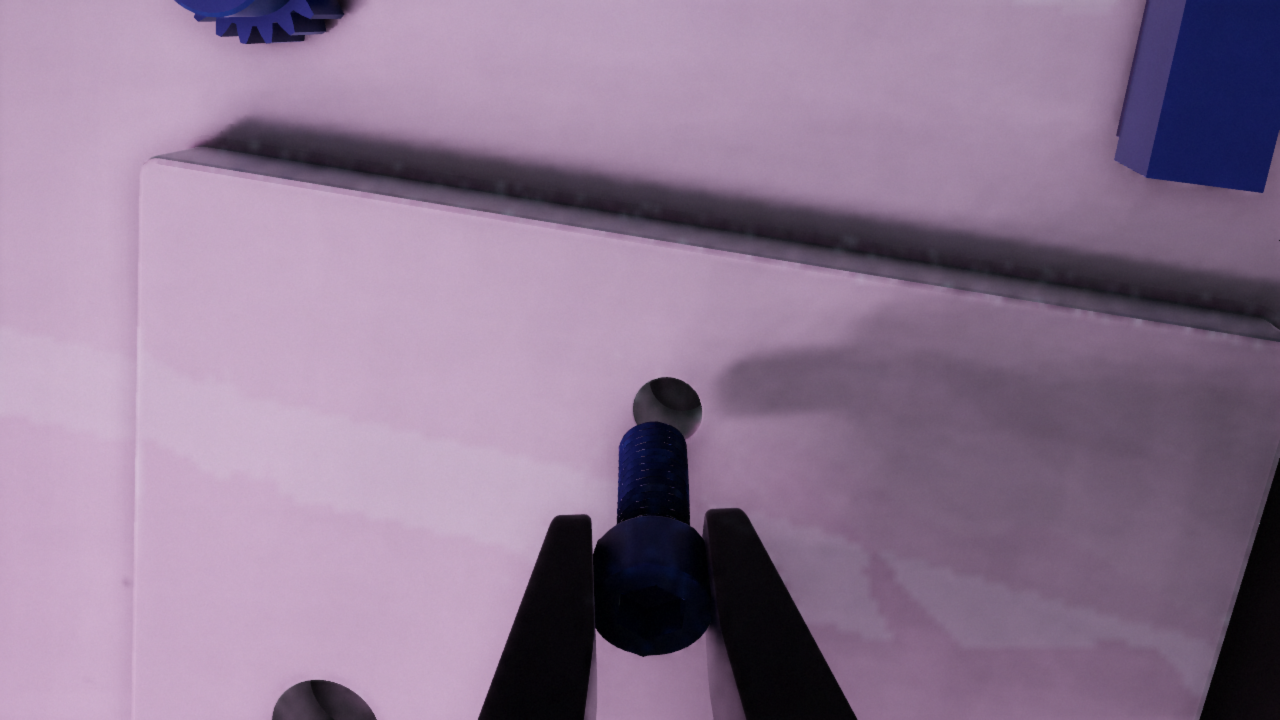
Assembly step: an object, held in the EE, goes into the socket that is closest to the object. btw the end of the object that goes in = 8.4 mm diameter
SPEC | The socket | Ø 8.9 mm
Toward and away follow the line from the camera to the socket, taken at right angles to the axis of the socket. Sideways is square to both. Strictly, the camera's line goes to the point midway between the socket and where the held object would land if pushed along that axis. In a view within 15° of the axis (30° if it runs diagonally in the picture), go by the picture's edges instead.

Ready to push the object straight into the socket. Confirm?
No. Tilt the object's tail end 13.6° left and 12.3° closer to the camera, pivoting on its leading end. Move the object 0.6 mm closer to the camera. Then guide it straight in.

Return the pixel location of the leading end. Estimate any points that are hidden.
(652, 446)

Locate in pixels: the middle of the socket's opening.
(667, 410)

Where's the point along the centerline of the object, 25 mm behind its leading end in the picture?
(652, 587)

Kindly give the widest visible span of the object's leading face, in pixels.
69 px

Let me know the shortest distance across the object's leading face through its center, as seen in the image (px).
55 px

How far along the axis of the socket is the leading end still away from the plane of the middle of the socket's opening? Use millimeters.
12.2 mm

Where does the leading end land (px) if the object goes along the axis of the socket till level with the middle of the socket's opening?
(666, 415)

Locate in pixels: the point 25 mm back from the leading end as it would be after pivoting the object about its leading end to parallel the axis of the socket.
(617, 528)

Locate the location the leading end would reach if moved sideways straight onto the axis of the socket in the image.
(654, 441)
